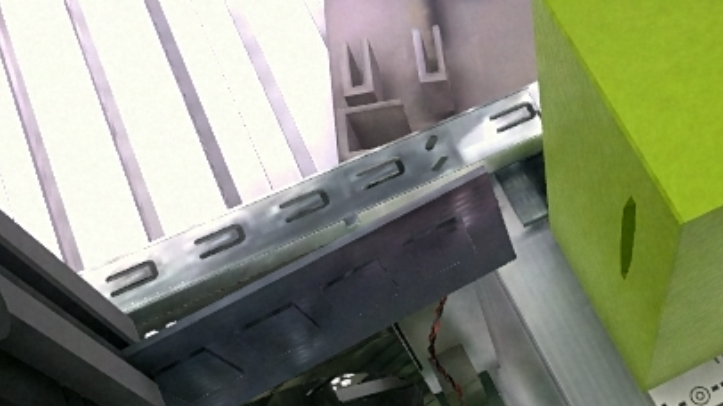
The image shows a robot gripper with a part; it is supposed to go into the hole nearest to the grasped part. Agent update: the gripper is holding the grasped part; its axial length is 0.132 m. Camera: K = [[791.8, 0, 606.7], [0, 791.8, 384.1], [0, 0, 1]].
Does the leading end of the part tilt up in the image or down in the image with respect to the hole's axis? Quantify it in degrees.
3 deg up

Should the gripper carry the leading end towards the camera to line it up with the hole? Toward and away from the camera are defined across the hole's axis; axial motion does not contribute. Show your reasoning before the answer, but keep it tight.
Leading end at (502, 216), hole at (626, 241)
Gap along the axis ≈ 20.6 mm
Pushed straight in, it lands at (617, 166)
Its miss has a component of 21.1 px towards the camera
Scale that way ≈ 1.62 px/mm
Offset = 21.1 / 1.62 = 13.0 mm
Answer: no

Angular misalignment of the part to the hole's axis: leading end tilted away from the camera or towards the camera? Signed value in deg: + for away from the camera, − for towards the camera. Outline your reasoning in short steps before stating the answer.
If it were straight, the part would be seen about 82° from end-on
It's seen about 85° from end-on
Its rear end leans 85 - 82 = 3° away from the camera, so its leading end points towards the camera
Answer: -3

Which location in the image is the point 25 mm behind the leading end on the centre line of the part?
(358, 291)

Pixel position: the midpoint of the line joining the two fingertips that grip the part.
(53, 392)

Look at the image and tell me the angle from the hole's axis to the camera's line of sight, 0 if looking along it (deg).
75

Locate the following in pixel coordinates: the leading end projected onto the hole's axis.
(523, 288)

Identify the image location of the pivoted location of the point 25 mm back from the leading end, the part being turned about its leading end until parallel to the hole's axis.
(352, 282)
